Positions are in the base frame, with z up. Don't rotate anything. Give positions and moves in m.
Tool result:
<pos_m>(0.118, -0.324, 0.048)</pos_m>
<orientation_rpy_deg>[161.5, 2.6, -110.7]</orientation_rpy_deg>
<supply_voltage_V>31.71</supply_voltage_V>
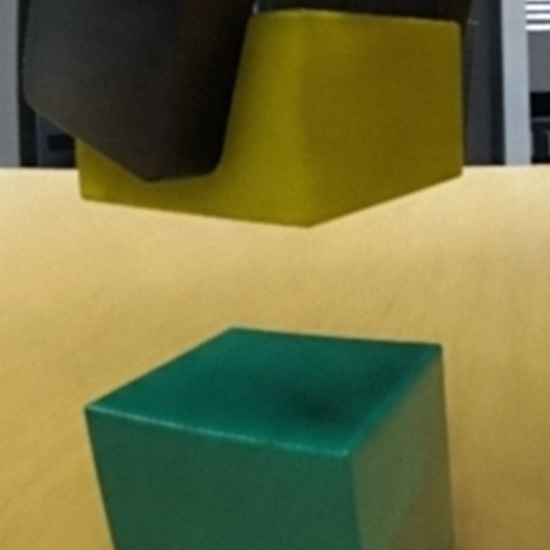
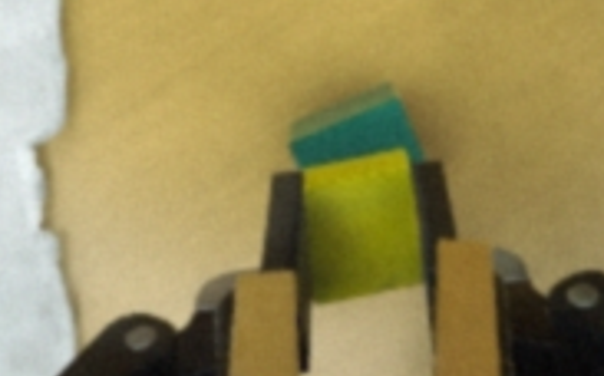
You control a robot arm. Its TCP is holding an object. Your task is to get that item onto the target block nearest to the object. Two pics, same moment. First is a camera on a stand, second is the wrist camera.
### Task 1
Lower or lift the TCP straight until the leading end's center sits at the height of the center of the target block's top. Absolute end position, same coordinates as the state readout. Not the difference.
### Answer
(0.118, -0.324, 0.029)
